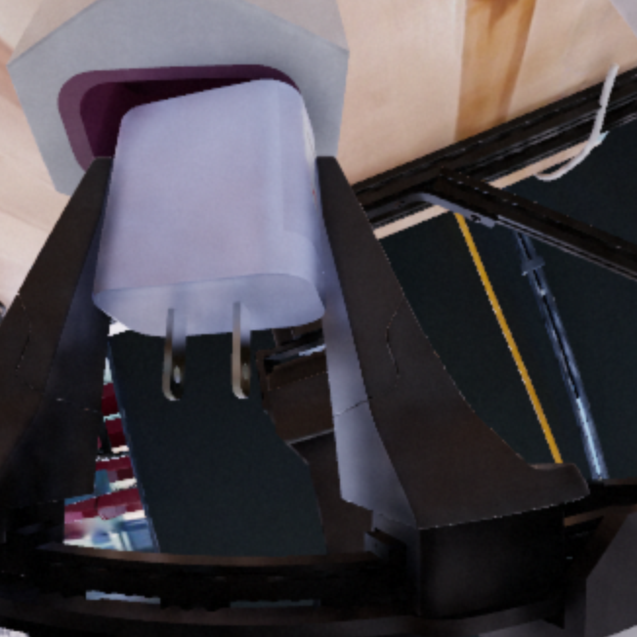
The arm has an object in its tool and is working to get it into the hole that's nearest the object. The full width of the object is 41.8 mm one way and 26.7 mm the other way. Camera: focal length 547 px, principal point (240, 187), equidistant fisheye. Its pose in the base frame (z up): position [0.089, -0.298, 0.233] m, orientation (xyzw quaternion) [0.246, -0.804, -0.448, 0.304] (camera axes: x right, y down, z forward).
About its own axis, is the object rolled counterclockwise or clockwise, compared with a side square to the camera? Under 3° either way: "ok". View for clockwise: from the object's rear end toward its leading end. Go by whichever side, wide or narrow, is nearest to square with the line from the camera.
Counterclockwise
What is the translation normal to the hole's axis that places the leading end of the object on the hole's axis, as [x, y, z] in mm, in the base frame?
[4.7, 7.5, -1.9]
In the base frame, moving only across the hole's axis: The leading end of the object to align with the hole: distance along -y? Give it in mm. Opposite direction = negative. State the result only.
-7.5
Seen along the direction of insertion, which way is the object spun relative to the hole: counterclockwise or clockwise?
It's spun counterclockwise.
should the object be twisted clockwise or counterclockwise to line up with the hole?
clockwise
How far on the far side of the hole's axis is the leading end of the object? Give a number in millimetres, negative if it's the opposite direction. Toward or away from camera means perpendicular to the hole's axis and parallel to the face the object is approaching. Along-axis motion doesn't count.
-3.3
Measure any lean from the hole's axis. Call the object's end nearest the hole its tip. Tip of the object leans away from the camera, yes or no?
No
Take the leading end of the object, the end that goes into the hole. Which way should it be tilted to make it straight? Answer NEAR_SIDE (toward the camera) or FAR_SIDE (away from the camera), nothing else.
FAR_SIDE
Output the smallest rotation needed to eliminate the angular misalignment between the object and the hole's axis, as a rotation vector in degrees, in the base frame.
[5, 5, -2]
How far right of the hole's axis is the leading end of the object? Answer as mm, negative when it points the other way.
+8.4
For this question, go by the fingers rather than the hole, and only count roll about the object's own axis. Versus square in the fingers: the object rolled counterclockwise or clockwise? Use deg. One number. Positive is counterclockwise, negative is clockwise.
+16
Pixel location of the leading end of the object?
(217, 131)
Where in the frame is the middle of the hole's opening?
(180, 131)
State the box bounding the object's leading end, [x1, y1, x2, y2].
[121, 78, 312, 173]
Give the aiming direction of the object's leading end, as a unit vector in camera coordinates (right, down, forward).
[0.01, -0.83, 0.56]
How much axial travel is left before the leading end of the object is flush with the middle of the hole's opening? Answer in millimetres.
2.1 mm
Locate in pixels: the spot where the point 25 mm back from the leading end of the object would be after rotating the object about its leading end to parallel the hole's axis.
(211, 218)
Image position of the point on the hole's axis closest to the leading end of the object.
(179, 137)
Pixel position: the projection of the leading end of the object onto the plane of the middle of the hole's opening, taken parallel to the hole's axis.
(217, 124)
